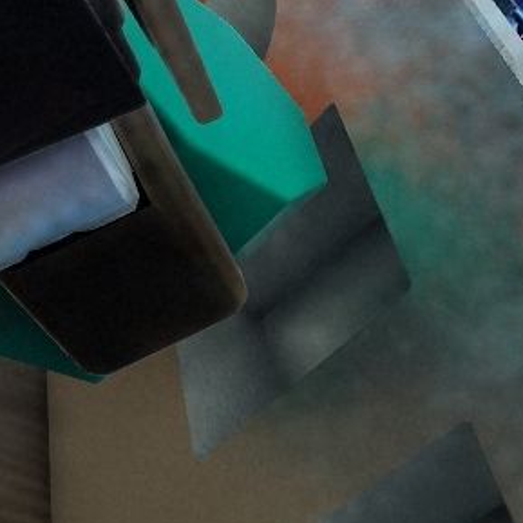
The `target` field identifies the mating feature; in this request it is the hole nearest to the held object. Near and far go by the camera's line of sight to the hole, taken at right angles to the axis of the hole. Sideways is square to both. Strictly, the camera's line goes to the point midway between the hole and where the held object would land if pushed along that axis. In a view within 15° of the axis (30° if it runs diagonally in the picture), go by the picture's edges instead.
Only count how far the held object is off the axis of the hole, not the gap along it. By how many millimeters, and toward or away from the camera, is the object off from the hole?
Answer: 12 mm away from the camera.
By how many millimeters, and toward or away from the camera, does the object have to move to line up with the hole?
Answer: 12 mm toward the camera.
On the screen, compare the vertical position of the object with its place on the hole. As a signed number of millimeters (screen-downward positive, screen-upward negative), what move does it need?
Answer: +3 mm
